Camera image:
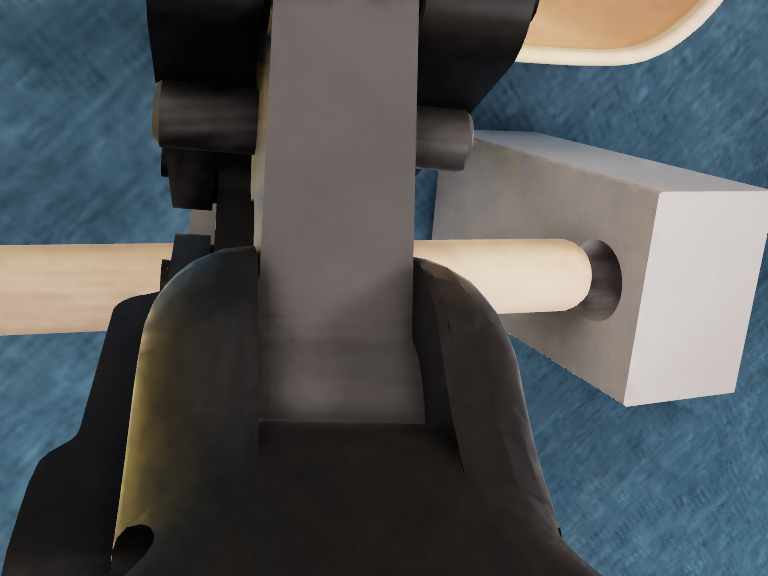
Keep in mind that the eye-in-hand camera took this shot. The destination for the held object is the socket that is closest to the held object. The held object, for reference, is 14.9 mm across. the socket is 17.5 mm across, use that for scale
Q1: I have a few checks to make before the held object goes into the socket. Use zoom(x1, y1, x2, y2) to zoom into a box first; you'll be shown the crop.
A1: zoom(450, 200, 640, 390)
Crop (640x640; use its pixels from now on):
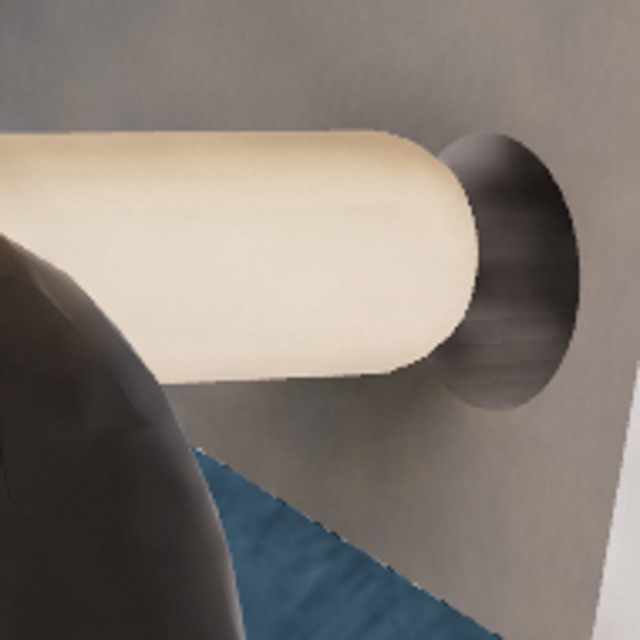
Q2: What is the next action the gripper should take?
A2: Shift the held object 1.5 mm toward the bottom of the picture. Then slide it straight in.
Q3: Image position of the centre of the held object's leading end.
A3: (438, 250)
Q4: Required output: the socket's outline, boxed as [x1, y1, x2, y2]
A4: [402, 132, 579, 410]
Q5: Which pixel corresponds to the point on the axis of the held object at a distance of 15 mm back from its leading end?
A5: (231, 256)
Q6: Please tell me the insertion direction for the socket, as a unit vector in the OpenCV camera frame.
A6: [0.91, -0.05, 0.42]
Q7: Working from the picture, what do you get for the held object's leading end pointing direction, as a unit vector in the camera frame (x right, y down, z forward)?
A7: [0.92, -0.03, 0.39]
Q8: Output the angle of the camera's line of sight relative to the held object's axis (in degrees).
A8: 54°
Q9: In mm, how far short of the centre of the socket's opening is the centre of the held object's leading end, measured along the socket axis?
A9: 3.4 mm
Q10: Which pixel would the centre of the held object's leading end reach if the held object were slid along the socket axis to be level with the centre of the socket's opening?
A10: (482, 248)
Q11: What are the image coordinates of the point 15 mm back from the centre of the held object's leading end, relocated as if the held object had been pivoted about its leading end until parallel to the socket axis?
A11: (236, 260)
